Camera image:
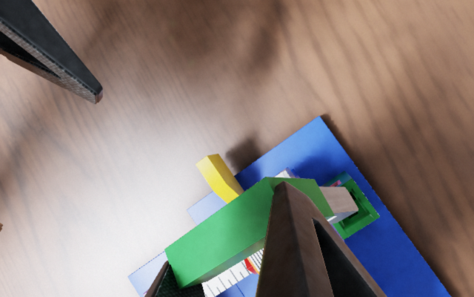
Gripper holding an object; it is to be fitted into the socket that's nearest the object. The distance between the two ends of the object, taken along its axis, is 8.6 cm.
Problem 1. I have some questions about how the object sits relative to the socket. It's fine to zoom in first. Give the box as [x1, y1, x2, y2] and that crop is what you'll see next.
[280, 160, 390, 270]
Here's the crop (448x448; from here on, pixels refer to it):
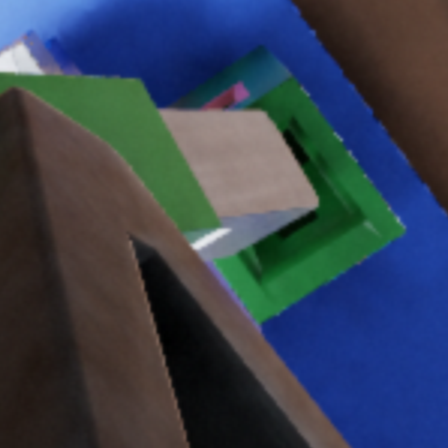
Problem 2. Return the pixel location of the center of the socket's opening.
(275, 201)
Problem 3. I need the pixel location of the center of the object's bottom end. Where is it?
(263, 181)
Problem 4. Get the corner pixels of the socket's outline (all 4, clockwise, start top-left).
(191, 184), (290, 119), (362, 218), (261, 282)
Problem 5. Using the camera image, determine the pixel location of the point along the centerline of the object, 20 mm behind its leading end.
(203, 187)
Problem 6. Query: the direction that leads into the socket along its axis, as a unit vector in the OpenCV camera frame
[0.20, -0.03, 0.98]
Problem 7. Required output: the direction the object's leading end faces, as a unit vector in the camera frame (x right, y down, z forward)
[0.60, 0.09, 0.80]
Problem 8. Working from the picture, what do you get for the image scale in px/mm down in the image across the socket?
7.2
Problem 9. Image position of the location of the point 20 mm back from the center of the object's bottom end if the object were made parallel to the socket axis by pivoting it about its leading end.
(277, 211)
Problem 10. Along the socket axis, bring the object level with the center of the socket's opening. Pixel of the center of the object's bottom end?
(258, 171)
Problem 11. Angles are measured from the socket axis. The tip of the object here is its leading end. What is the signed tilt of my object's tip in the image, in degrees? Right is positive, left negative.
26°
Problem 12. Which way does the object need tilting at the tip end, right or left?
Left
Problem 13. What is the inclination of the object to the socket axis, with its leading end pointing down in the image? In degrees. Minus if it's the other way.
6
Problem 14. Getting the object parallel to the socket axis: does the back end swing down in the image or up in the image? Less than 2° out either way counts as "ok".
down
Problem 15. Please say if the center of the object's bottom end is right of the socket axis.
no
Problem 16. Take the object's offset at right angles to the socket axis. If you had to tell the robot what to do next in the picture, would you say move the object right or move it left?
I'd say move it right.
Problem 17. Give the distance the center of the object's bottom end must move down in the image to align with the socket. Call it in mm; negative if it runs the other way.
4
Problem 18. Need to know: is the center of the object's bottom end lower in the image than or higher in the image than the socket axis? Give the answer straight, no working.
higher
